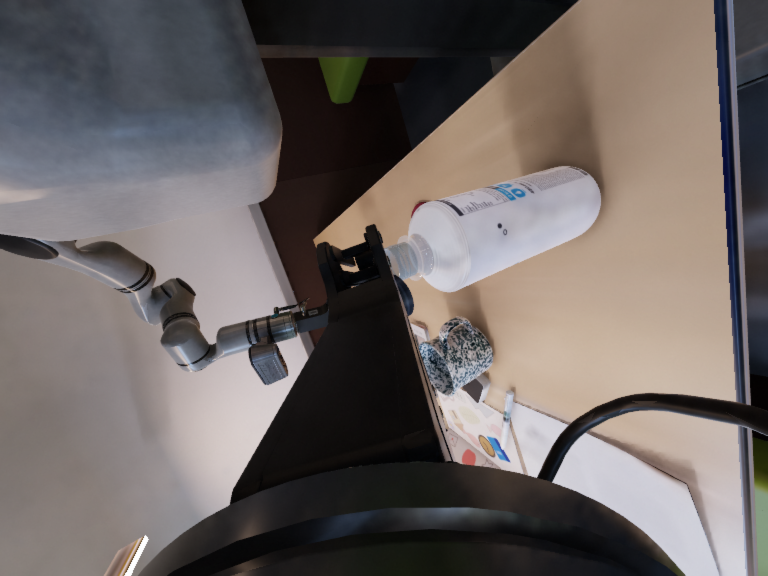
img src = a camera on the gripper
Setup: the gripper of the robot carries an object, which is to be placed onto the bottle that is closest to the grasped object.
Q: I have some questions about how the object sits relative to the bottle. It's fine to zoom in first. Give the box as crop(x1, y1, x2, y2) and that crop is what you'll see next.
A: crop(340, 220, 490, 370)
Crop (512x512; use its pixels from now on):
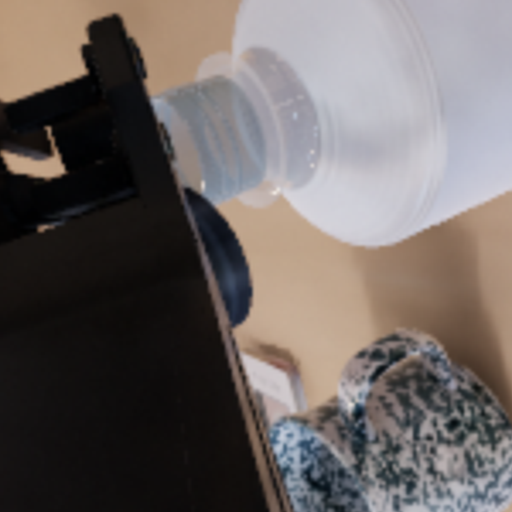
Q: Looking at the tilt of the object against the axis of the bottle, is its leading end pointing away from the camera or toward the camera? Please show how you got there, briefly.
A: Leading end at (197, 256)
10 mm back along its center line: (157, 278)
If it were straight, that would be at (152, 275)
The difference has a component of 2.7 px toward the camera
At about 1.95 px/mm, that's 2.7 / 1.95 = 1.4 mm
Its rear end leans asin(1.4 / 10) = 8° that way, so its leading end points away from the camera
Final answer: Away
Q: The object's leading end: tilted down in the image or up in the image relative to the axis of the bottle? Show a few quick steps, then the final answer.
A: Leading end at (197, 256)
10 mm back along its center line: (157, 278)
If it were straight, that would be at (152, 275)
The difference has a component of 4.6 px down in the image
At about 5.33 px/mm, that's 4.6 / 5.33 = 0.9 mm
Its rear end leans asin(0.9 / 10) = 5° that way, so its leading end points up in the image
Final answer: Up
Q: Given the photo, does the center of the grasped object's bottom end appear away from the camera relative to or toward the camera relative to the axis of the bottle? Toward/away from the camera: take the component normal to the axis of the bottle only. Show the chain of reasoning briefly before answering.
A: Leading end at (197, 256), bottle at (170, 155)
Gap along the axis ≈ 4.4 mm
Pushed straight on, it lands at (216, 248)
Its miss has a component of 10.3 px toward the camera
Scale that way ≈ 2.17 px/mm
Offset = 10.3 / 2.17 = 4.7 mm
Final answer: Toward
